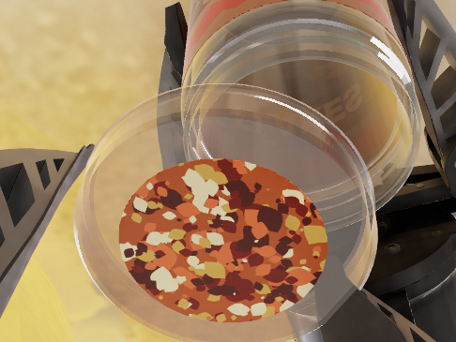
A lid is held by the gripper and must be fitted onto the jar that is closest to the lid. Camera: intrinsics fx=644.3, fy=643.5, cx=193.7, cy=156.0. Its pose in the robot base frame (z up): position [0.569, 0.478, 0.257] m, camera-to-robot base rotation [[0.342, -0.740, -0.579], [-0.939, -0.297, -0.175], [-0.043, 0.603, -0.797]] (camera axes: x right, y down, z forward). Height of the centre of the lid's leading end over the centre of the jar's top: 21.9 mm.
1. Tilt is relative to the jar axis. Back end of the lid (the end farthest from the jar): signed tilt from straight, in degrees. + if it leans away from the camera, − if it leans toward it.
-6°
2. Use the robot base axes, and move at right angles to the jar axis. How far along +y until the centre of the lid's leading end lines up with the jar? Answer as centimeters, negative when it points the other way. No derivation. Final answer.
-1.8
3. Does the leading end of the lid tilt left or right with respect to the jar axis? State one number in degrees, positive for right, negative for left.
3
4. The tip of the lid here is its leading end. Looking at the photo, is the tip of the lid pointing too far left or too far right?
It's pointing too far right.
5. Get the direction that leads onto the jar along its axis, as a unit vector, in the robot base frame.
[0.00, 0.00, -1.00]
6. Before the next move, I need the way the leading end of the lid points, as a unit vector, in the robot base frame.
[-0.07, -0.10, -0.99]
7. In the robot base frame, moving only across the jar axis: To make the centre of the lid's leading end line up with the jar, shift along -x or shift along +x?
+x
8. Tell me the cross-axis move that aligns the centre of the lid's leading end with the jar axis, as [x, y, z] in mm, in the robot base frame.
[7.3, -17.9, 0.0]
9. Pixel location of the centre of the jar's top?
[302, 154]
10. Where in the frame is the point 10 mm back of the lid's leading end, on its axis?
[222, 240]
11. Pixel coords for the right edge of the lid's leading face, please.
[375, 208]
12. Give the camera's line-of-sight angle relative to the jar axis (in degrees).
37
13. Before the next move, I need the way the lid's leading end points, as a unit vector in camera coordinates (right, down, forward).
[0.11, -0.52, 0.85]
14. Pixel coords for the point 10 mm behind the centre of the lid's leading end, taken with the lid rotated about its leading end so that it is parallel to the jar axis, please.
[225, 244]
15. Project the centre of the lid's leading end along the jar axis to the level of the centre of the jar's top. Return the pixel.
[225, 155]
